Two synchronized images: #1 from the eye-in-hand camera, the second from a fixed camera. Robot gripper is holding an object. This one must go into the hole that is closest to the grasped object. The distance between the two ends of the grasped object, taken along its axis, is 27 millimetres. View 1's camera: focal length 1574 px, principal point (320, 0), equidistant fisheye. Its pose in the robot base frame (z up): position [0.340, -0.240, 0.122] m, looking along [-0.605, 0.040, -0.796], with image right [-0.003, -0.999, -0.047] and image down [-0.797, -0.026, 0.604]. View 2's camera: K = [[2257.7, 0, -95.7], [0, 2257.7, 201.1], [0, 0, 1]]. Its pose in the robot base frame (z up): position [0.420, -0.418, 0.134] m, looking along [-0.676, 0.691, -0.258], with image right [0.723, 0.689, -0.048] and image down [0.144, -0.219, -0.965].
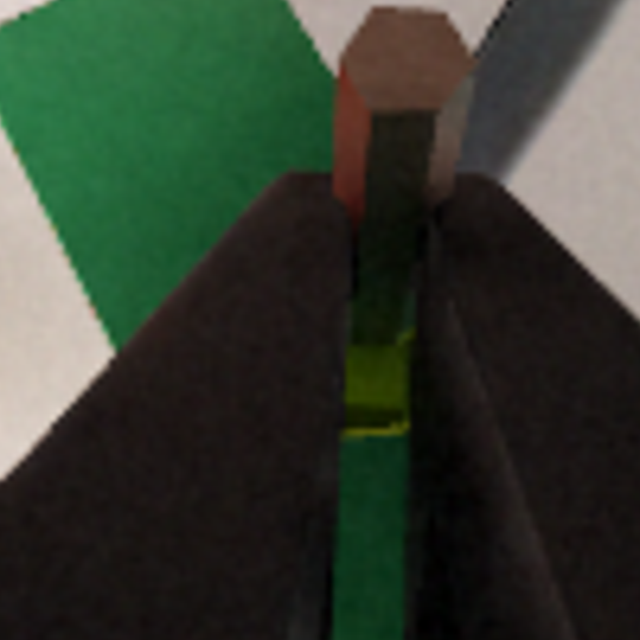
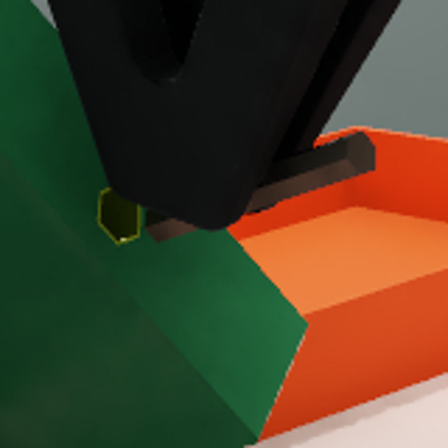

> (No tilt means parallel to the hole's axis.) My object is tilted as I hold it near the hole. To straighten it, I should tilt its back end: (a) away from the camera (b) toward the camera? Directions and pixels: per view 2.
a
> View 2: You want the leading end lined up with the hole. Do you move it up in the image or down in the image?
Up
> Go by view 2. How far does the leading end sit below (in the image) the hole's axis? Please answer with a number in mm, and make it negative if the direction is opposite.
2.2
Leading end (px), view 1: (375, 308)
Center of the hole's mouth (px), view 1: (369, 377)
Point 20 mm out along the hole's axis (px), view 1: (373, 242)
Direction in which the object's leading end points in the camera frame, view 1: [-0.01, 0.49, 0.87]
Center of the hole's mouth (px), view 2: (120, 214)
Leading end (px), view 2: (159, 223)
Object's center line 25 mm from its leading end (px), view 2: (345, 159)
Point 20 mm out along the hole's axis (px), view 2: (265, 162)
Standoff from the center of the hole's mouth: 4.7 mm
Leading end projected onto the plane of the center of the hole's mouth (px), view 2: (126, 234)
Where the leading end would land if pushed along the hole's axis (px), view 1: (374, 336)
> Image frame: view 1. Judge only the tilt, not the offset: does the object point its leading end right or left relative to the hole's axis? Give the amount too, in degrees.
Left, 1.9°
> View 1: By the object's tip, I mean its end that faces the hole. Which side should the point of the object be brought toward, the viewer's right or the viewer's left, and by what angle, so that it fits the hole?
The viewer's right, 1.9°
